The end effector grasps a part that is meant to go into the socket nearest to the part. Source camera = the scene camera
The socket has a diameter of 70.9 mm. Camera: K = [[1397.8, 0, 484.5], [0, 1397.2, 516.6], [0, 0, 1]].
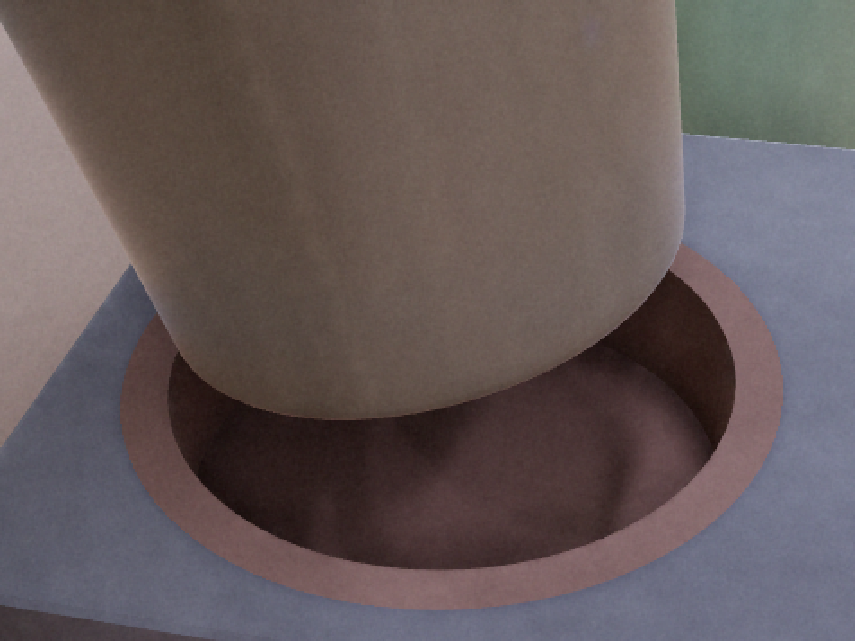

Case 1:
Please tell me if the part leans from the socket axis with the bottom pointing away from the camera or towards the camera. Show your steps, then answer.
If it were straight, the part would be seen about 56° from end-on
It's seen about 60° from end-on
Its top leans 60 - 56 = 4° away from the camera, so its bottom points towards the camera
Answer: towards
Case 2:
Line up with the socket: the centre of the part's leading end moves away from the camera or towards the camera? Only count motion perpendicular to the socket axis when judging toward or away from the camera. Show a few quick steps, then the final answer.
Bottom at [426, 263], socket at [451, 365]
Gap along the axis ≈ 7.4 mm
Pushed straight in, it lands at [429, 310]
Its miss has a component of 56.0 px away from the camera
Scale that way ≈ 4.71 px/mm
Offset = 56.0 / 4.71 = 11.9 mm
Answer: towards
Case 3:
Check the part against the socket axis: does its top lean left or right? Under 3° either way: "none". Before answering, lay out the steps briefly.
Bottom at [426, 263]
30 mm back along its center line: [364, 40]
If it were straight, that would be at [413, 40]
The difference has a component of 48.7 px left
At about 8.79 px/mm, that's 48.7 / 8.79 = 5.5 mm
Its top leans asin(5.5 / 30) = 11° that way, so its bottom points right
Answer: left
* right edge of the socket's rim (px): [731, 350]
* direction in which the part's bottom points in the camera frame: [0.21, 0.73, 0.65]
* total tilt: 11°
